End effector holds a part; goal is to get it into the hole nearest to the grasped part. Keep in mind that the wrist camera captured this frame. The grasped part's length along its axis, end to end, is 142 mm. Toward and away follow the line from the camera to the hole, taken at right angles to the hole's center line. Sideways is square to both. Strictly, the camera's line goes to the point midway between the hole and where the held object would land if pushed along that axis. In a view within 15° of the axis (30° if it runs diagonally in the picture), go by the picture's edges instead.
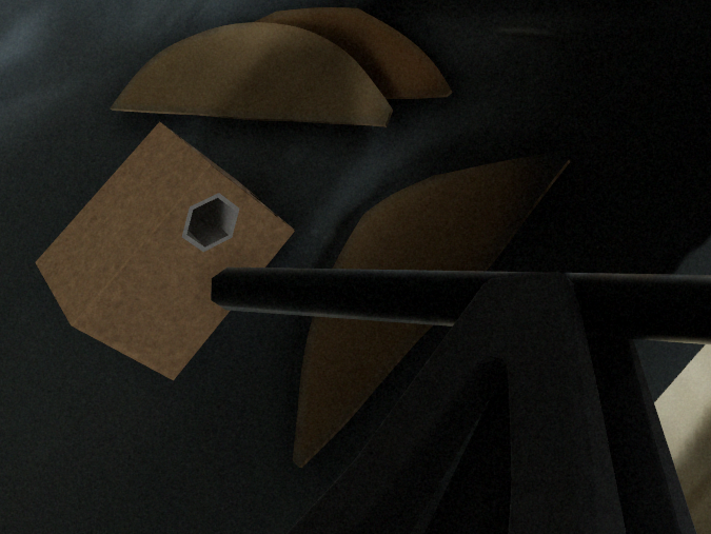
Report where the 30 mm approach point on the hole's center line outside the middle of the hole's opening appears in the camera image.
(266, 276)
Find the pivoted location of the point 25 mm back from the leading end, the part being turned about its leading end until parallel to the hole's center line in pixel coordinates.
(277, 344)
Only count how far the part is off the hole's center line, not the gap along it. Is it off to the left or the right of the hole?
left
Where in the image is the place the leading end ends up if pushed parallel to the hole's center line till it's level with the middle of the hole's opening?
(188, 248)
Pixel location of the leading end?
(225, 288)
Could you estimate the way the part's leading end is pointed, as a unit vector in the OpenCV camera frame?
[-0.75, 0.12, 0.65]
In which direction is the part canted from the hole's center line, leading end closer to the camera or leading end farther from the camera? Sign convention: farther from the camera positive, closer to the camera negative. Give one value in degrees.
+8
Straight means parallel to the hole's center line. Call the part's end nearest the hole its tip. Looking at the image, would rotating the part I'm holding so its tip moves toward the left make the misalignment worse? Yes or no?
Yes
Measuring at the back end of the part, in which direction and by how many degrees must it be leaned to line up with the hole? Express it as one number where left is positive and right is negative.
+23°
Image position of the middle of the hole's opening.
(211, 222)
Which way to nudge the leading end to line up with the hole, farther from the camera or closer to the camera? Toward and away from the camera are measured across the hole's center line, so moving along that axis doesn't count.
Closer
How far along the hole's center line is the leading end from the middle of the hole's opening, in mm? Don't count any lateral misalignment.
21 mm
